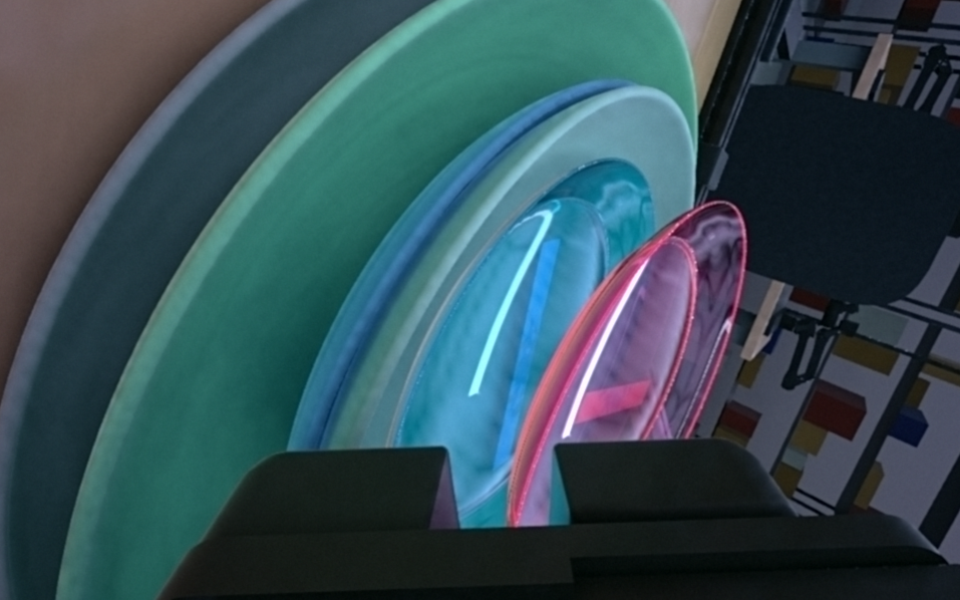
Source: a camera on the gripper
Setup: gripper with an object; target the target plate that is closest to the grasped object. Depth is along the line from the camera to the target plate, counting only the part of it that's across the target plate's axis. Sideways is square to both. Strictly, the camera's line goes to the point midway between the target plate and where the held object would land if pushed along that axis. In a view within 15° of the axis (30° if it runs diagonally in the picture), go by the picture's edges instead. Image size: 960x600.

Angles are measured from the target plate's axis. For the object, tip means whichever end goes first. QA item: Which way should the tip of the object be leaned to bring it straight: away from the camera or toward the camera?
The tip should be leaned 5° toward the camera.

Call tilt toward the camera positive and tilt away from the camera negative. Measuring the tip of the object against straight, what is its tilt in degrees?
-5°

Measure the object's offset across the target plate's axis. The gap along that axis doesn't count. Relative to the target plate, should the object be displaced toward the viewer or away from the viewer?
Toward the viewer

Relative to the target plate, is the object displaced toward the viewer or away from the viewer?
Away from the viewer

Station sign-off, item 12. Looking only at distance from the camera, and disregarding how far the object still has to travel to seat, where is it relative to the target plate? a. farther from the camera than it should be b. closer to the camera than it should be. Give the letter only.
a

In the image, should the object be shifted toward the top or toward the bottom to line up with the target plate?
Toward the bottom

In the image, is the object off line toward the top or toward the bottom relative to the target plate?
Toward the top
